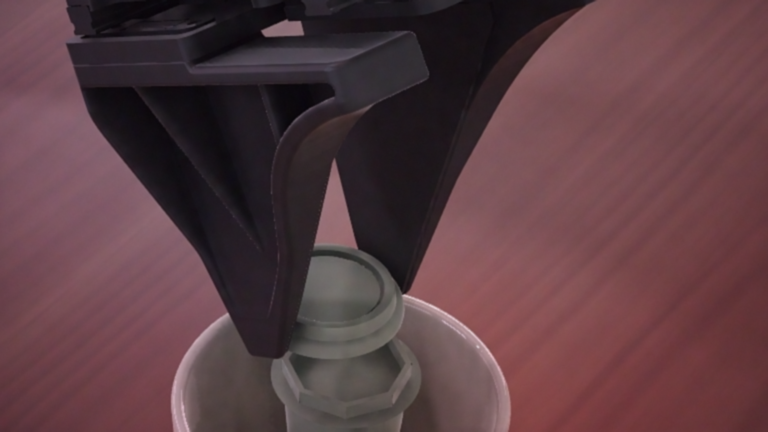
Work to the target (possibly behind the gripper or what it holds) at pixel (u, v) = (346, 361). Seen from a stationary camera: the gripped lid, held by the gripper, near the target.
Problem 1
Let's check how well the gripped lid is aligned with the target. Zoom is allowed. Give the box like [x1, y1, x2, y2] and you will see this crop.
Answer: [130, 112, 450, 432]
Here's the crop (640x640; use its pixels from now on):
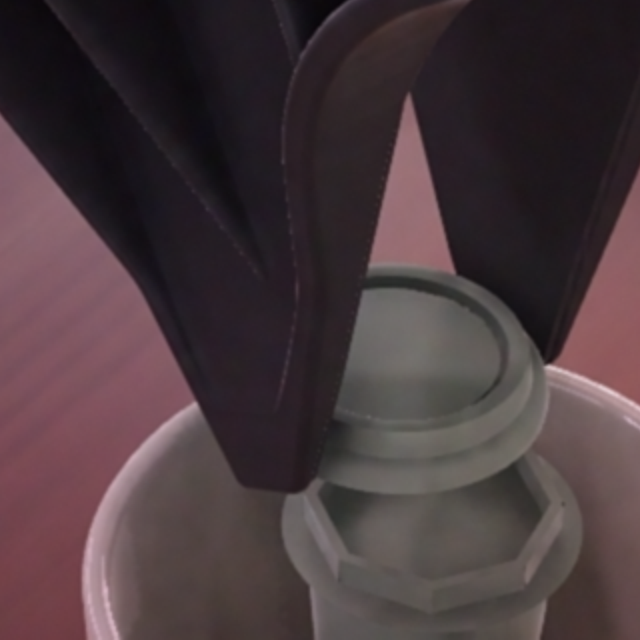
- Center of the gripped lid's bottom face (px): (393, 393)
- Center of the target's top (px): (433, 498)
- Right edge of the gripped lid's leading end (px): (548, 402)
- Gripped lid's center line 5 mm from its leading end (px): (395, 360)
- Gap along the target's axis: 14.8 mm
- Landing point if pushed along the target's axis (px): (389, 485)
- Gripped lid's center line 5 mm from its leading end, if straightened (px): (394, 361)
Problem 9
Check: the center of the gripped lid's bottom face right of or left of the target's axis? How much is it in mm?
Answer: Left, 5.2 mm
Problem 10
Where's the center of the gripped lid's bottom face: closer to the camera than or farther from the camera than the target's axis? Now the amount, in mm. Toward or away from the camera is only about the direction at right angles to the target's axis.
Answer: Farther, 1.9 mm
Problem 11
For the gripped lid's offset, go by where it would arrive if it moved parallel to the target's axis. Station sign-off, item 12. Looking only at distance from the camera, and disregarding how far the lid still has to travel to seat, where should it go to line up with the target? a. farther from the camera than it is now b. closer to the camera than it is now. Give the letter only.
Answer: b
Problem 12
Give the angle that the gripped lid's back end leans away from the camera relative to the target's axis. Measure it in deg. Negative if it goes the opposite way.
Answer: 3
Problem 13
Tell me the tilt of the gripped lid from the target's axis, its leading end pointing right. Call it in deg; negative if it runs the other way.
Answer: -1
